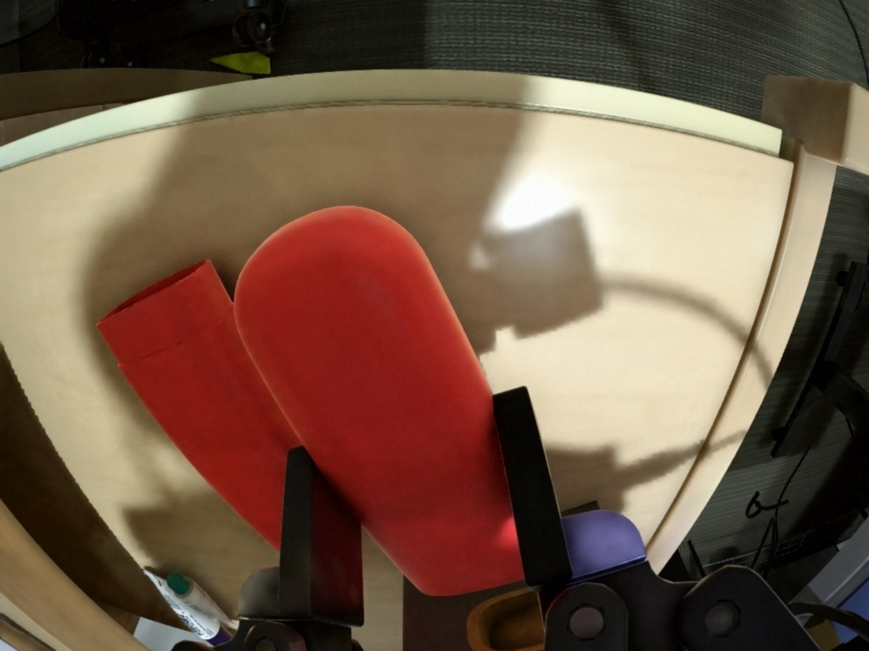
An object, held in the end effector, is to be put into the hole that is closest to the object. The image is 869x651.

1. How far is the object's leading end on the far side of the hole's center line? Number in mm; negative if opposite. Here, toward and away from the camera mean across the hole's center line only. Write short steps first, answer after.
Leading end at (481, 561), hole at (541, 615)
Gap along the axis ≈ 30.2 mm
Pushed straight in, it lands at (505, 598)
Its miss has a component of 32.3 px further from the camera
Scale that way ≈ 2.5 px/mm
Offset = 32.3 / 2.5 = 12.9 mm
So: 12.9
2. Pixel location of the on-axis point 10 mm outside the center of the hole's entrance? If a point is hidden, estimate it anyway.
(536, 605)
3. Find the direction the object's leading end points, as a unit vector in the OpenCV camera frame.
[0.34, 0.81, 0.48]
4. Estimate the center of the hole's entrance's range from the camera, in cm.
15.6 cm
